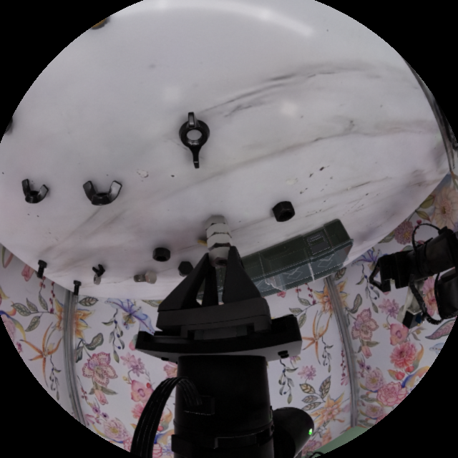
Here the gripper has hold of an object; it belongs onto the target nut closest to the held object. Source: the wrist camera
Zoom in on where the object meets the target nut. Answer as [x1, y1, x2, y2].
[170, 180, 270, 280]
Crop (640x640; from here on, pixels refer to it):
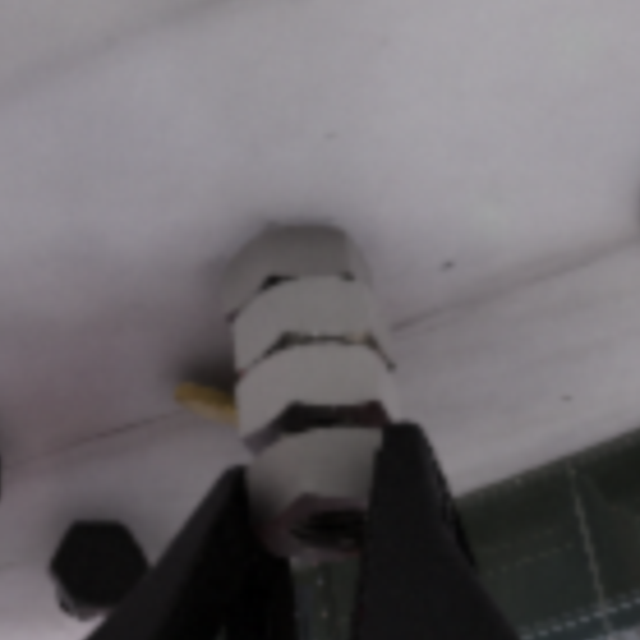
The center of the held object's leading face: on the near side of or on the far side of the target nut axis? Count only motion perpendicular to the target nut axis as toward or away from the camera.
Near side
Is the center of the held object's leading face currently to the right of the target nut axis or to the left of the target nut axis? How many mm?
Left, 0.1 mm
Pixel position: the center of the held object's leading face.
(327, 461)
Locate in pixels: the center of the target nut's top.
(325, 444)
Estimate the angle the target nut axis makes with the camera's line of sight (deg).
64 degrees
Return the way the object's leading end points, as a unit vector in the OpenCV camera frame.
[-0.14, -0.82, 0.56]
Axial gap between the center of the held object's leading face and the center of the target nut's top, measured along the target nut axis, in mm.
4.5 mm
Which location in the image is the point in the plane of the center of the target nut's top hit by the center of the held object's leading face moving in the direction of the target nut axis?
(323, 436)
